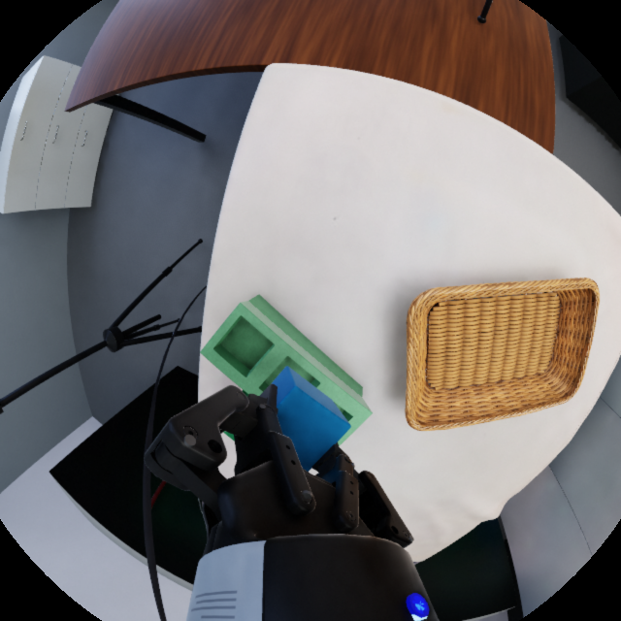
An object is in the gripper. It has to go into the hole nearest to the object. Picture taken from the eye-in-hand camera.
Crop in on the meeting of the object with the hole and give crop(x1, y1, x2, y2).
crop(180, 280, 380, 480)
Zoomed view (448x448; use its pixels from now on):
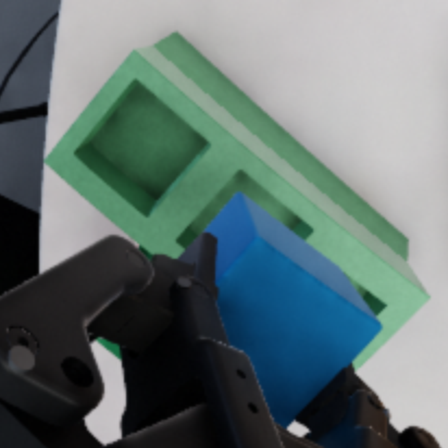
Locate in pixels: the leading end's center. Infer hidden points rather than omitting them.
(245, 281)
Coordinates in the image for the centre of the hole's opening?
(244, 236)
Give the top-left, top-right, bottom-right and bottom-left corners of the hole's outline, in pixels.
(240, 168), (315, 230), (249, 298), (174, 240)
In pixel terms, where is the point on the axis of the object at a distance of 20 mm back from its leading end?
(253, 305)
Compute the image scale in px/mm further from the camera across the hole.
1.8
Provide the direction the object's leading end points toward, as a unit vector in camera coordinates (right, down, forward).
[-0.19, -0.05, 0.98]
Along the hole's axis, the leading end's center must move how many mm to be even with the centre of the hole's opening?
Unclear from this far: probably 71 to 101 mm. A closer look would settle it.
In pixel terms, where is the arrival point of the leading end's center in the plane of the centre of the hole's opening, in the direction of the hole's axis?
(247, 209)
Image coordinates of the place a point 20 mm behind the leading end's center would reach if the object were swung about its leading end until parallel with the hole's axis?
(245, 307)
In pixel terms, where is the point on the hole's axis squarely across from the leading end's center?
(241, 316)
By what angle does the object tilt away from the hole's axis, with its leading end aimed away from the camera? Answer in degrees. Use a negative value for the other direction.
+2
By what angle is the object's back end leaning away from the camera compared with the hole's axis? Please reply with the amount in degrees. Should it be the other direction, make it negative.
-2
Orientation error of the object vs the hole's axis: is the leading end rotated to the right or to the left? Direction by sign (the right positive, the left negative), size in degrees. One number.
-7
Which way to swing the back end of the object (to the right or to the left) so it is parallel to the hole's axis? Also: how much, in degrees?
7 degrees left
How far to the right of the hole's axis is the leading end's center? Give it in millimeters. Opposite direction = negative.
+1.1
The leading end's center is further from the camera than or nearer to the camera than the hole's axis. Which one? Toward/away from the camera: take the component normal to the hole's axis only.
Nearer
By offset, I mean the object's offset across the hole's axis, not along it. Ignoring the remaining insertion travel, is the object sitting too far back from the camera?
No.
